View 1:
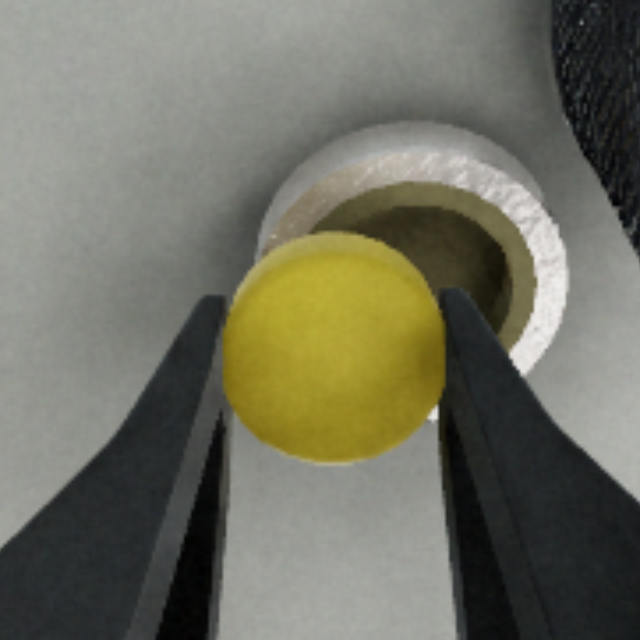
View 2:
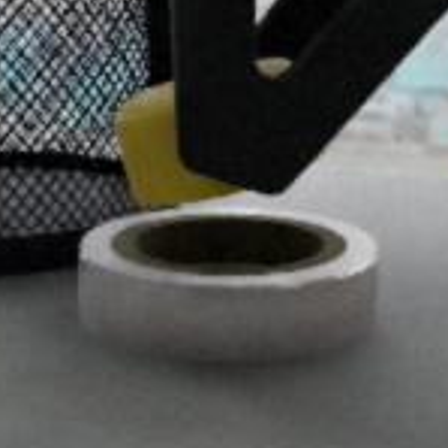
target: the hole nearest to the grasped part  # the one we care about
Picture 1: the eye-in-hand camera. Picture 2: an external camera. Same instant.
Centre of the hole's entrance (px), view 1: (412,296)
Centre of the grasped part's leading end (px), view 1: (333,335)
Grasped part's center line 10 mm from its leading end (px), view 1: (334,358)
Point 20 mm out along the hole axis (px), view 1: (422,371)
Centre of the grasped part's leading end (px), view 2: (229,169)
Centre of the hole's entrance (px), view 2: (228,241)
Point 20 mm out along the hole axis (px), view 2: (229,114)
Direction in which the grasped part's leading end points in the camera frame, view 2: [0.25, 0.94, 0.23]
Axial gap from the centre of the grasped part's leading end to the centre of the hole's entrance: 14 mm
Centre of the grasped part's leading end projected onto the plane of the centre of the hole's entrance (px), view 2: (228,262)
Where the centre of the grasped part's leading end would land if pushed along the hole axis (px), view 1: (333,286)
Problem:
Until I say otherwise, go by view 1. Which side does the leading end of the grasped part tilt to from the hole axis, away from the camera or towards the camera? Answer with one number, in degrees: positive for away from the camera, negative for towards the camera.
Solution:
14.8
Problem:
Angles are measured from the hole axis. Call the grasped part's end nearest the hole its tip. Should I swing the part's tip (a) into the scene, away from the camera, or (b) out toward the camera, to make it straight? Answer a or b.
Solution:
b
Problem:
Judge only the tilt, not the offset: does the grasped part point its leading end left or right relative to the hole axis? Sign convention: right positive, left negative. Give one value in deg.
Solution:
-1.5
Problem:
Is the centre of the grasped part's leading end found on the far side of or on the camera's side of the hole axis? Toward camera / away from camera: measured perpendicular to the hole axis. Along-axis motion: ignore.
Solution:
Camera's side
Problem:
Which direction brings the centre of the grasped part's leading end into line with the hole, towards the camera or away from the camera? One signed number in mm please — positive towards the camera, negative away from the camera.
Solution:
-3
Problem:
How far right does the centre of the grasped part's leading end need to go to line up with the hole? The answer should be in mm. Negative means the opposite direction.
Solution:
11
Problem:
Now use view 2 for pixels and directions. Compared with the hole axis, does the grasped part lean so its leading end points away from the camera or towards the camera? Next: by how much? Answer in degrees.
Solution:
Away, 2.0 degrees
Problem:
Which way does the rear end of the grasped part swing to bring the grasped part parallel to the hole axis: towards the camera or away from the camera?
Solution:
Away
